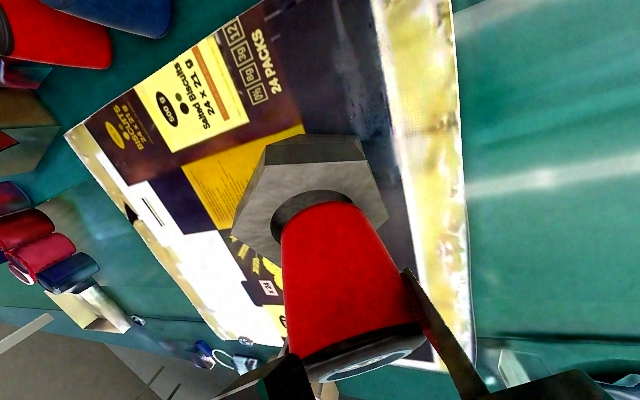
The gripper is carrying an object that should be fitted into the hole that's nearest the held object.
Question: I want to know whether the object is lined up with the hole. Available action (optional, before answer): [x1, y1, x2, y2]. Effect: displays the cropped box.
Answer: [170, 110, 460, 400]
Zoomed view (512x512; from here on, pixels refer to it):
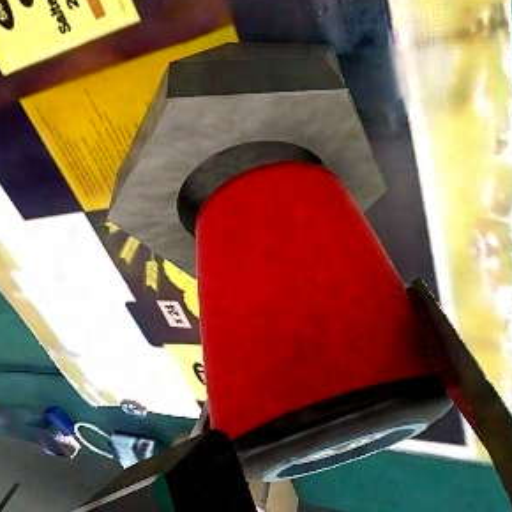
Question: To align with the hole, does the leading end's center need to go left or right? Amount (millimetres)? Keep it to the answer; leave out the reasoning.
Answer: left, 6.2 mm
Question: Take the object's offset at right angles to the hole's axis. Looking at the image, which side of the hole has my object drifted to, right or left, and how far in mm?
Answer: Right, 6.2 mm
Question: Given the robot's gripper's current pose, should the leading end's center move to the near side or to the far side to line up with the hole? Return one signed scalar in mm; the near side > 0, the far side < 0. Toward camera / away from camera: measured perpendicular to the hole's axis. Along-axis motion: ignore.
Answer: 1.1
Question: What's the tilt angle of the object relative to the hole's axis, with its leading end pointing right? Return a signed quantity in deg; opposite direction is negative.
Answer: -2
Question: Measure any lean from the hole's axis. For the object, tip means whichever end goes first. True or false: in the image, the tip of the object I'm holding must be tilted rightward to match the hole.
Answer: True
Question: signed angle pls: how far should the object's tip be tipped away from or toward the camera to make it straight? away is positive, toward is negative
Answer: +2°
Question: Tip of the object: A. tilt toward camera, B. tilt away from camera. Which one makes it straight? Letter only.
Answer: B
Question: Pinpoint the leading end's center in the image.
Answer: (273, 217)
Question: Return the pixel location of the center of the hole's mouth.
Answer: (257, 203)
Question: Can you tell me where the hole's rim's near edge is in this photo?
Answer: (241, 143)
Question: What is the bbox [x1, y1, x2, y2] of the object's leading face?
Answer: [195, 159, 346, 261]
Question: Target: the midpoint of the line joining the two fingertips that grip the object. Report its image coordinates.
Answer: (327, 360)
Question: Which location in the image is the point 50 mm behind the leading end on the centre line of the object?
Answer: (305, 320)
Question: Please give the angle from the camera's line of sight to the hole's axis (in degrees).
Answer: 48°
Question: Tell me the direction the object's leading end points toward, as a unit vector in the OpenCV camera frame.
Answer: [-0.22, -0.65, 0.73]
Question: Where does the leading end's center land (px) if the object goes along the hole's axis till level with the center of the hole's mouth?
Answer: (269, 202)
